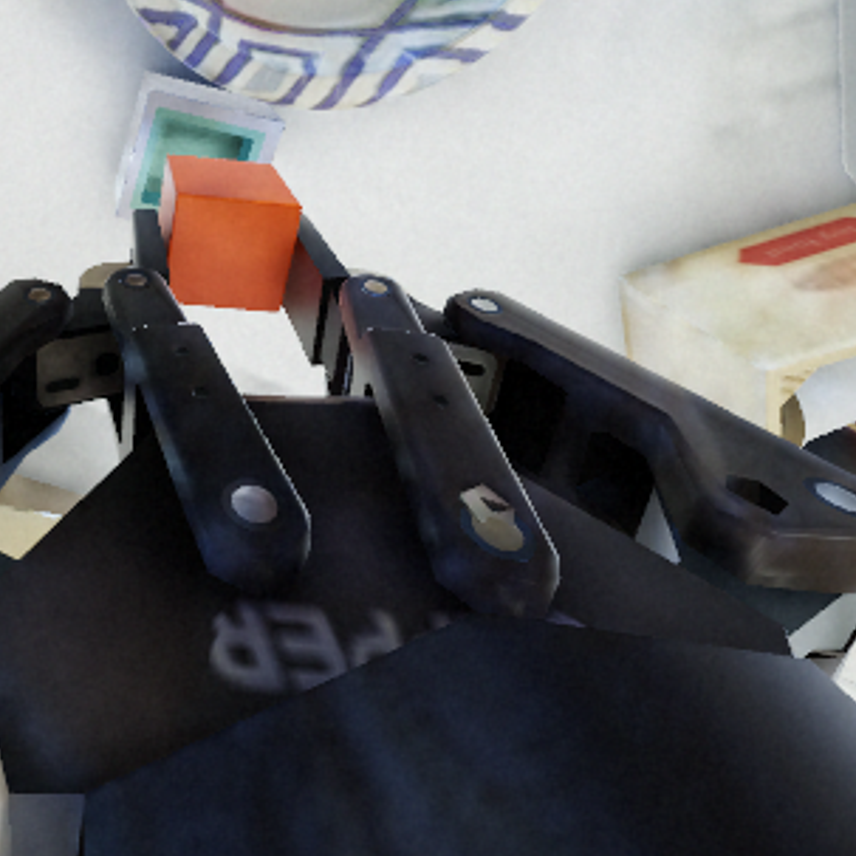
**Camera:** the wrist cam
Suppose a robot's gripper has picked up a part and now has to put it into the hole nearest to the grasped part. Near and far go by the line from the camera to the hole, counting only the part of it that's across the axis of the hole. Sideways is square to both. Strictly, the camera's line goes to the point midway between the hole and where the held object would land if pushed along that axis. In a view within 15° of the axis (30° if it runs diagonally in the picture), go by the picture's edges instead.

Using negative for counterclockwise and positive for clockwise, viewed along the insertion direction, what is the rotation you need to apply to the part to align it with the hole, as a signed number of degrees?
+8°
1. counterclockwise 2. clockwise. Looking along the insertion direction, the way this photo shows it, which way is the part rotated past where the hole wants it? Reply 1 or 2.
1
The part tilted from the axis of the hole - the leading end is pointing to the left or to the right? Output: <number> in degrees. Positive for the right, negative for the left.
0
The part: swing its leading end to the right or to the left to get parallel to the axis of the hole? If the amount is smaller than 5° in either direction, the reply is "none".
none
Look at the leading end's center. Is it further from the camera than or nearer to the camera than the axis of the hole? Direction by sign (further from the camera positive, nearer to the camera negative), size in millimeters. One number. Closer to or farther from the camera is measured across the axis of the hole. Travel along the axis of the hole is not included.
-0.1
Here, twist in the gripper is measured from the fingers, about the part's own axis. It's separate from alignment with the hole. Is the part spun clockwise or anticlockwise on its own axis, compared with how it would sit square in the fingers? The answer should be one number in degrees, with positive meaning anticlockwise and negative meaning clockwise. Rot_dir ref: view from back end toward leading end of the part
-4
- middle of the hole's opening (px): (196, 171)
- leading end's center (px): (212, 206)
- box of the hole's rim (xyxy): [140, 117, 254, 222]
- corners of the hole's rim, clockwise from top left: (163, 117), (254, 139), (227, 222), (140, 201)
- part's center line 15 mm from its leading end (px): (220, 228)
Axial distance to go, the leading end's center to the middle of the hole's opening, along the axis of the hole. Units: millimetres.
Unclear at this size: probably 21 to 43 mm. A closer look would settle it.
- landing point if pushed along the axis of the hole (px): (198, 170)
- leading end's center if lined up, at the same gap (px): (210, 207)
